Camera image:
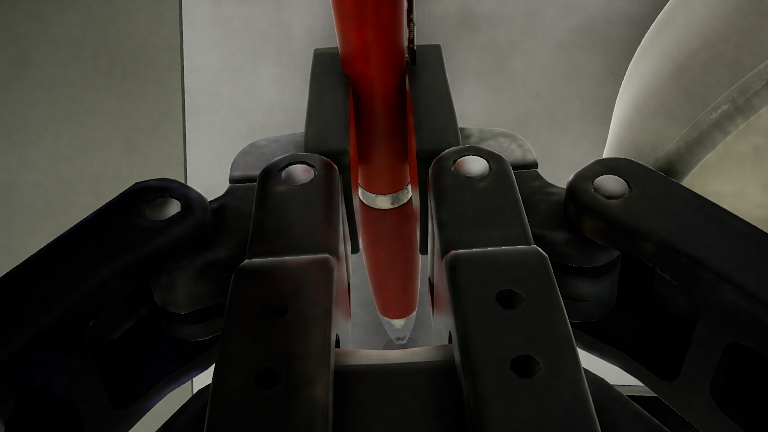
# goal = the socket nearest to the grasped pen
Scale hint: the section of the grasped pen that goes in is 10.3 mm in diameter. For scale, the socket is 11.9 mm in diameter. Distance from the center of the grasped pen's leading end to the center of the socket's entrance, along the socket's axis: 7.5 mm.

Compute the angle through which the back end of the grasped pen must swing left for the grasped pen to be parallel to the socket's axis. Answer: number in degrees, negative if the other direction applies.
1

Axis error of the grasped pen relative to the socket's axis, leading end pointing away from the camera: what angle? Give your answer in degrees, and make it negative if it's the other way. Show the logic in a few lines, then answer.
Leading end at [400, 339]
50 mm back along its center line: [386, 195]
If it were straight, that would be at [383, 214]
The difference has a component of 19.1 px away from the camera
At about 3.66 px/mm, that's 19.1 / 3.66 = 5.2 mm
Its back end leans asin(5.2 / 50) = 6° that way, so its leading end points towards the camera
Answer: -6
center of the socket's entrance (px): [402, 355]
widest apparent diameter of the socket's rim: 46 px
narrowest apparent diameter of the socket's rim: 40 px
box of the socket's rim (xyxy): [379, 336, 425, 376]
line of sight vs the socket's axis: 29 degrees
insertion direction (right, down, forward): [0.08, 0.64, 0.77]
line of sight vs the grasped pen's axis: 37 degrees
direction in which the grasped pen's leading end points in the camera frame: [0.07, 0.72, 0.69]
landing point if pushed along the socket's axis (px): [402, 354]
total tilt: 6 degrees
